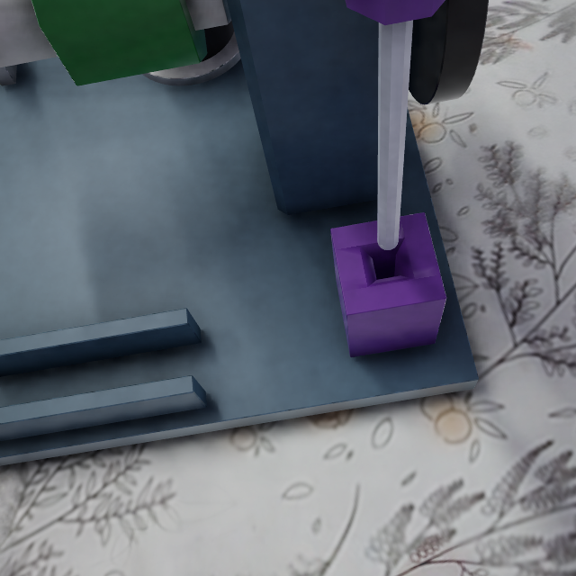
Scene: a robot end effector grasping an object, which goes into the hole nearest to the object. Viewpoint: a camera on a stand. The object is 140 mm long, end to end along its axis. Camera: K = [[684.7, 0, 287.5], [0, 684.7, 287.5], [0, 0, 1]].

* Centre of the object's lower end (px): [387, 244]
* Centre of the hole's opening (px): [386, 262]
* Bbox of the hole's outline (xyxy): [361, 240, 412, 284]
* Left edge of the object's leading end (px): [378, 244]
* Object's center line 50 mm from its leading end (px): [391, 127]
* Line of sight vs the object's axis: 27°
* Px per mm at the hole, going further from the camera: 3.4
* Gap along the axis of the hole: 4.6 mm
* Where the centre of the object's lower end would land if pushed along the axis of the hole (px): [387, 252]
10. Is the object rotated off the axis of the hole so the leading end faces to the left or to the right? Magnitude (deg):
0°
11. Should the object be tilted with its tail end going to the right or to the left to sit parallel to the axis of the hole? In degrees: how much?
0°
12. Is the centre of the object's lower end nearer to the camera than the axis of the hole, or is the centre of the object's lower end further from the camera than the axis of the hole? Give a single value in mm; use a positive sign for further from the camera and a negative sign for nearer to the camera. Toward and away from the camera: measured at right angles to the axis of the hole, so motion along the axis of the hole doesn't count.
2.9
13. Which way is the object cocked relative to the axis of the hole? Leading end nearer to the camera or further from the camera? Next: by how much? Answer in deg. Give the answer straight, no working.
Further, 1°
